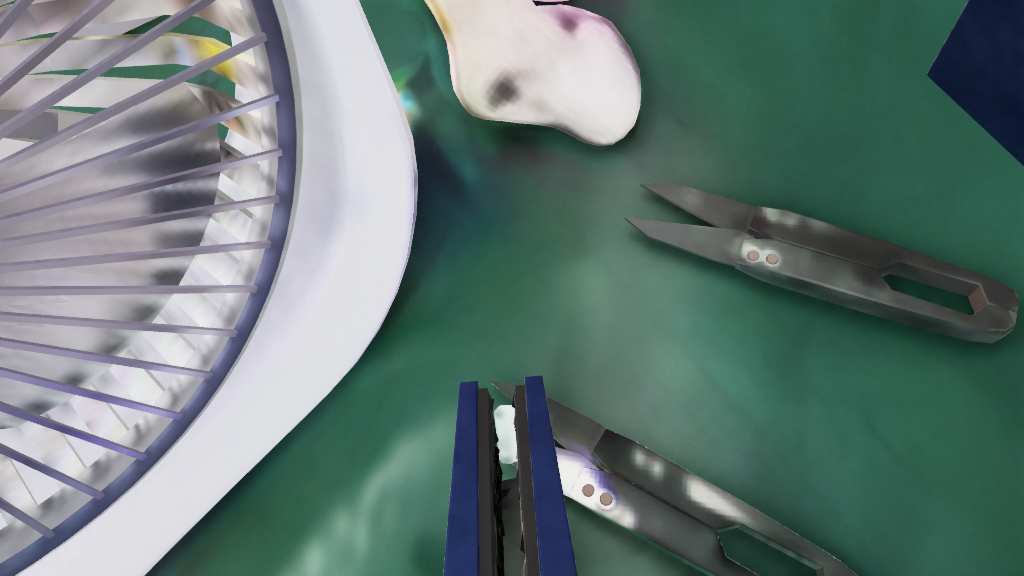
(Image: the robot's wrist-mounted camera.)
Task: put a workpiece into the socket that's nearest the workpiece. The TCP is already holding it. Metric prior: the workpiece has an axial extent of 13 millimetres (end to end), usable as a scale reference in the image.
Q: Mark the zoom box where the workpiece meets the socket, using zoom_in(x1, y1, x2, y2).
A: zoom_in(440, 400, 590, 550)
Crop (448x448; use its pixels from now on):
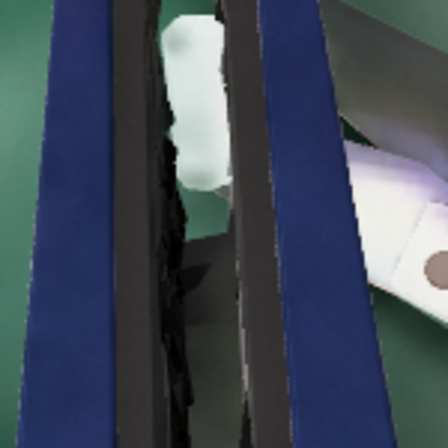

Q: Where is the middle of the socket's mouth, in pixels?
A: (173, 287)

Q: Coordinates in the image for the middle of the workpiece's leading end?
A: (213, 184)

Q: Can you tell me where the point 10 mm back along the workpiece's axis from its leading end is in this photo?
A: (200, 58)

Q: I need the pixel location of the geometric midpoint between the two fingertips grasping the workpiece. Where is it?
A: (198, 77)

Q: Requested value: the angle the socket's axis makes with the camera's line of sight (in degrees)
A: 46

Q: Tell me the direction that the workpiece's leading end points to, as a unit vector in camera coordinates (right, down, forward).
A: [0.09, 0.96, 0.27]

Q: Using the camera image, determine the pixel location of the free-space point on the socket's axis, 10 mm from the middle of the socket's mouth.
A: (146, 185)

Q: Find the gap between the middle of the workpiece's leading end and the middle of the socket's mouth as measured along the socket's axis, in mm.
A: 6.8

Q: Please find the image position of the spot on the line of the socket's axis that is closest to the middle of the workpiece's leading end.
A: (155, 218)

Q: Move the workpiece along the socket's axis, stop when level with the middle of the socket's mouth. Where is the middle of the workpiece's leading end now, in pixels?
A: (229, 252)

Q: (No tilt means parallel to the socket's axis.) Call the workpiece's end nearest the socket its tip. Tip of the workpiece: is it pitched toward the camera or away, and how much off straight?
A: Toward, 13°

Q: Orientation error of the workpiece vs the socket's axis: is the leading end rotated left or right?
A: Left

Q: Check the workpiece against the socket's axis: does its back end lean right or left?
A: Right

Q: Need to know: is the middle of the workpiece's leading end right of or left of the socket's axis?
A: Right

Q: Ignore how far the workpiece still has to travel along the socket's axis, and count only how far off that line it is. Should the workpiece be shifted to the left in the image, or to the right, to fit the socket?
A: It should be shifted to the left.

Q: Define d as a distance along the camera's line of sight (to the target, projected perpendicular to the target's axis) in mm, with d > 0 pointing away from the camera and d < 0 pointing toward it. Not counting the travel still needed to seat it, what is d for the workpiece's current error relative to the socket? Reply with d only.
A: 1.9

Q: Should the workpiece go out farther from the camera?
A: No
